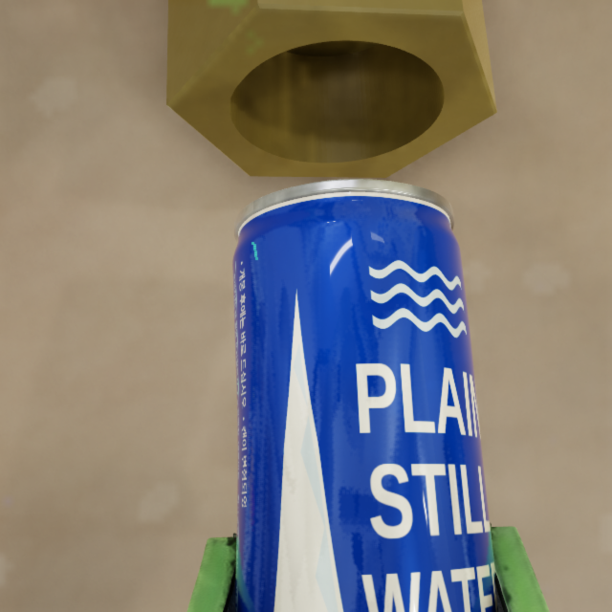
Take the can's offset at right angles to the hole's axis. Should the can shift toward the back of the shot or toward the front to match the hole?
Toward the back

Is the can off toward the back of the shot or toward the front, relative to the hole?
Toward the front

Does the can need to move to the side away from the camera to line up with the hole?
Yes
